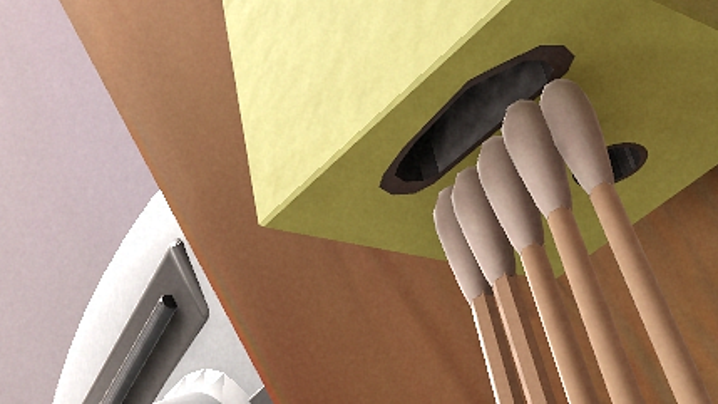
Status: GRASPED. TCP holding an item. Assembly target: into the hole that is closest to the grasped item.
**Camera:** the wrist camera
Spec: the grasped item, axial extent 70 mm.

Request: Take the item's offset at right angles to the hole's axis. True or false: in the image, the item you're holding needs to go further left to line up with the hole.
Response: True

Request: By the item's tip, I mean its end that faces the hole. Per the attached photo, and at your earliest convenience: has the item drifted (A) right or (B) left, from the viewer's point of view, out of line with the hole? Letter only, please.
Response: A

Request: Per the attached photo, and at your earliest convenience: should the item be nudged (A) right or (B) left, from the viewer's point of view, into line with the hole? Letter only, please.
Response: B

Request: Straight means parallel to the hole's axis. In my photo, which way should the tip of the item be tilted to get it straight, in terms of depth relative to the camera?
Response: Toward the camera

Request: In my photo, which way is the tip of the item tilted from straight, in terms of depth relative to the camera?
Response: Away from the camera
